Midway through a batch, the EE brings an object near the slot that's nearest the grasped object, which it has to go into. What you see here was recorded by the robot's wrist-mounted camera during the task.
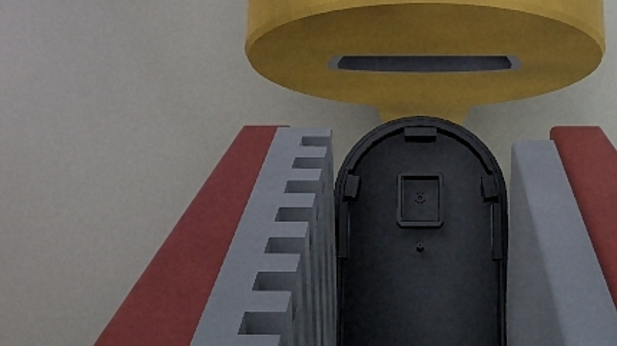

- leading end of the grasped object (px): [420, 115]
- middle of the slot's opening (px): [424, 64]
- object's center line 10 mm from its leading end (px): [420, 234]
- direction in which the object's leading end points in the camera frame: [0.01, -0.96, 0.29]
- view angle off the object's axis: 74.6°
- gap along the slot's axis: 5.9 mm
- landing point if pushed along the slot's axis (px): [420, 48]
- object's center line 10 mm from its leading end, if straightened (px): [420, 235]
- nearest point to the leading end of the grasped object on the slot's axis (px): [424, 128]
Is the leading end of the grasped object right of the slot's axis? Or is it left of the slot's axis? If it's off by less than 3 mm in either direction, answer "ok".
ok
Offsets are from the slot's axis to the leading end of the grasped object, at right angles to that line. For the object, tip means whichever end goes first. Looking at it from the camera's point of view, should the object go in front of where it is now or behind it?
behind
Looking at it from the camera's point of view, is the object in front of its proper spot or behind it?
front
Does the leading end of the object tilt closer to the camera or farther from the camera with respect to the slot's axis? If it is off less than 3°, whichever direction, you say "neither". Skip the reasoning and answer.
neither
